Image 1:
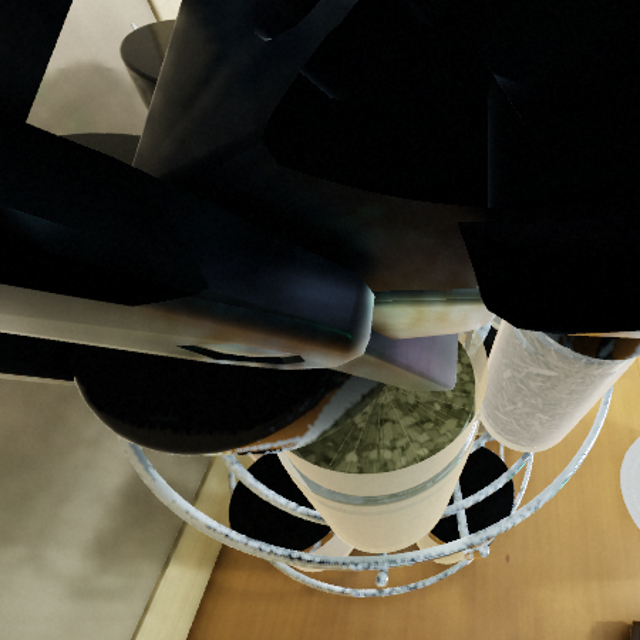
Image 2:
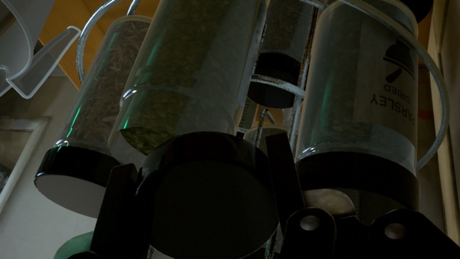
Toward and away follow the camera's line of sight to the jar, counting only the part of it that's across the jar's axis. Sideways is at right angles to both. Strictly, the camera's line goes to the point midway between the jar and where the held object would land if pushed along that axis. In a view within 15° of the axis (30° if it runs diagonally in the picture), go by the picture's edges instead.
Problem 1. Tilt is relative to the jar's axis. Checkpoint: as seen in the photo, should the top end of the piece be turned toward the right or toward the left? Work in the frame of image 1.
right

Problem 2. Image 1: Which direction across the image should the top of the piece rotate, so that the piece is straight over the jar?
Right

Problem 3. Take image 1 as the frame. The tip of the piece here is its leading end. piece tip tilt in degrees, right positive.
24

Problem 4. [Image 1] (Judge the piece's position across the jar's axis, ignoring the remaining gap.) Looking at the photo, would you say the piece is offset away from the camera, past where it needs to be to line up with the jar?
Yes

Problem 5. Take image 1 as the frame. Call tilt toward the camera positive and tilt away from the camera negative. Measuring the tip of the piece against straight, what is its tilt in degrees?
-11°

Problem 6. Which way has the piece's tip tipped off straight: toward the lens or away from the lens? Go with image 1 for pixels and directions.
Away from the lens, by 11°.

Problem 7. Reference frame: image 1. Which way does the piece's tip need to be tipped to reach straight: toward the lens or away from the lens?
Toward the lens, by 11°.

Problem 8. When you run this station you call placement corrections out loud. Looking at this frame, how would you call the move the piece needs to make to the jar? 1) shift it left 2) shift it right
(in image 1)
2

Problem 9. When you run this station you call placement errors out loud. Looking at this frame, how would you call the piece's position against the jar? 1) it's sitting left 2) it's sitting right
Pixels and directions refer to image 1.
1
